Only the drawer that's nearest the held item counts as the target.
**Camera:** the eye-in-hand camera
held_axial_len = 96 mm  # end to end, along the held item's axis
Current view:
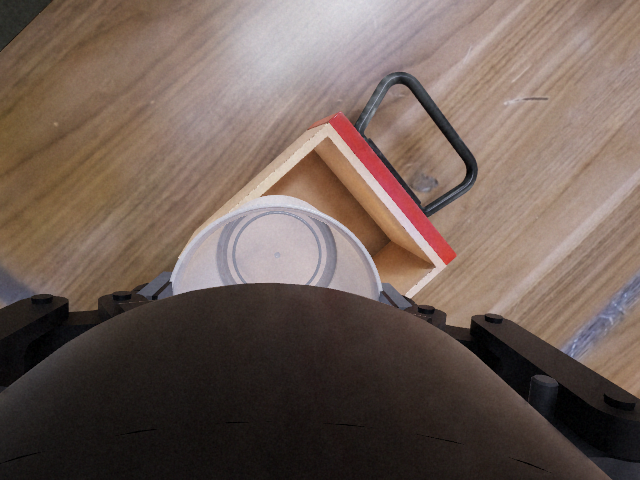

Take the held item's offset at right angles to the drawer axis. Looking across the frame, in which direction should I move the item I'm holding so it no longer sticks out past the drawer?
To the right.
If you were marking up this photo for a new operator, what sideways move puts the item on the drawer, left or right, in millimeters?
Right, 24.9 mm
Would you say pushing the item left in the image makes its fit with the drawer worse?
Yes
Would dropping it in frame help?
Yes
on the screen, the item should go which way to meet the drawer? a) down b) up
a
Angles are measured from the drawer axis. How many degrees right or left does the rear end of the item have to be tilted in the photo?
4° right.
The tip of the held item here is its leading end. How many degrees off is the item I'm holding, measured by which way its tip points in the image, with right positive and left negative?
4°
